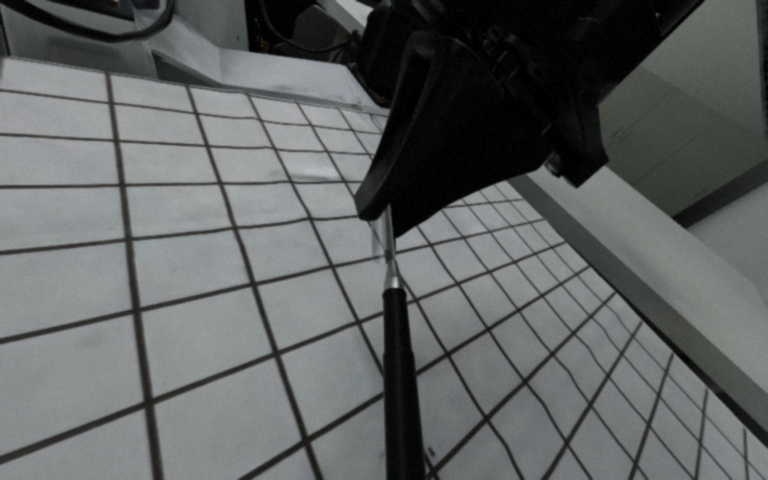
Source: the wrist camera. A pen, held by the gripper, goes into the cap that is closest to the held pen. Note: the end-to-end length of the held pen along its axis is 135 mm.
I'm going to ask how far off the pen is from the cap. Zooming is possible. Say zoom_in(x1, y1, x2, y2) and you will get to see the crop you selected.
zoom_in(320, 200, 450, 330)
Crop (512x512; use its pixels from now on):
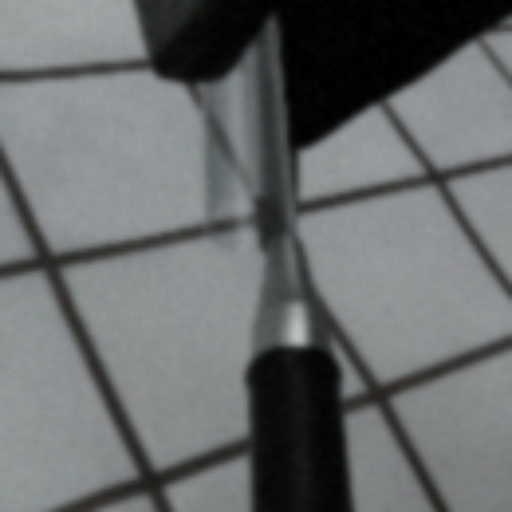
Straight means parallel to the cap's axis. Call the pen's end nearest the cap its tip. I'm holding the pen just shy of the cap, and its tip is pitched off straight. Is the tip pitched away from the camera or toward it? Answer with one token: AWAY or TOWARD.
AWAY
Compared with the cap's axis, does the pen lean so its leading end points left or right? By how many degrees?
right, 0.9°
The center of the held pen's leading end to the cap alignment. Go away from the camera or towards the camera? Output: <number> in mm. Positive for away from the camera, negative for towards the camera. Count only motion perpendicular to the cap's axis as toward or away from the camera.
5.2
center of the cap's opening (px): [249, 225]
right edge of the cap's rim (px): [292, 222]
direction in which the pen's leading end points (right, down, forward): [-0.03, -0.69, 0.73]
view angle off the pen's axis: 47.9°
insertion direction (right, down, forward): [-0.05, -0.74, 0.67]
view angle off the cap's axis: 51.3°
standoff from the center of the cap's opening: 6.8 mm
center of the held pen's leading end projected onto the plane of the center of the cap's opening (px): [280, 192]
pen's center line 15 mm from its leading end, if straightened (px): [296, 377]
